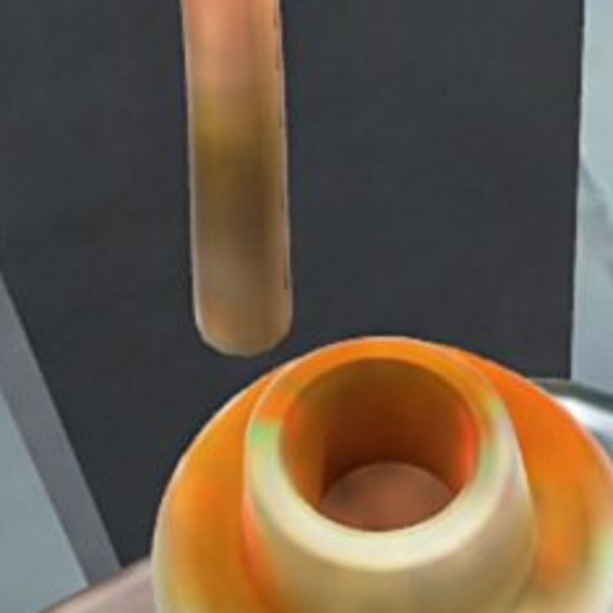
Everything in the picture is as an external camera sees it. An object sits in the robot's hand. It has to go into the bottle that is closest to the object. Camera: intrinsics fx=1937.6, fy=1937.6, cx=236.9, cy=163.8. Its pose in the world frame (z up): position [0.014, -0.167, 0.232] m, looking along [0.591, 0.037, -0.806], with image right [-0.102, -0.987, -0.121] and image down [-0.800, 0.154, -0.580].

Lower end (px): (245, 324)
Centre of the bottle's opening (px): (378, 444)
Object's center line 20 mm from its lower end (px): (208, 143)
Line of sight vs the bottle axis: 28 degrees
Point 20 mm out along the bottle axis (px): (359, 308)
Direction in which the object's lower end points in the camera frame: [0.12, 0.64, 0.76]
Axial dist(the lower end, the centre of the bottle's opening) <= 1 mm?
No
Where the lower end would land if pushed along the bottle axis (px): (265, 411)
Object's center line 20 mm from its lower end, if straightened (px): (209, 163)
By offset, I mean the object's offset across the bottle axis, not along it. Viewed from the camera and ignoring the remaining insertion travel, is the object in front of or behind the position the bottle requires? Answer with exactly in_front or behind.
behind
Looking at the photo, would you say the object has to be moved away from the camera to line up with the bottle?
No
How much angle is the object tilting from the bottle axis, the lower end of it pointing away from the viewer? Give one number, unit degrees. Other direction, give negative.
-5
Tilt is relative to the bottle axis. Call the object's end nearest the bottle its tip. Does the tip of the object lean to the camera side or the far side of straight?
It leans to the camera side, by 5°.
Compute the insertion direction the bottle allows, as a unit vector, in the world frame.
[0.00, 0.00, -1.00]
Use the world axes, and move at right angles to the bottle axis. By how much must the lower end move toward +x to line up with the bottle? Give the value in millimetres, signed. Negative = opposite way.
-4
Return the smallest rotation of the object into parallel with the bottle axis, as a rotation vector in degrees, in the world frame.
[0, -5, 0]
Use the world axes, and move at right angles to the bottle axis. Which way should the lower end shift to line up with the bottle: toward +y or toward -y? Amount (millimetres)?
8 mm -y
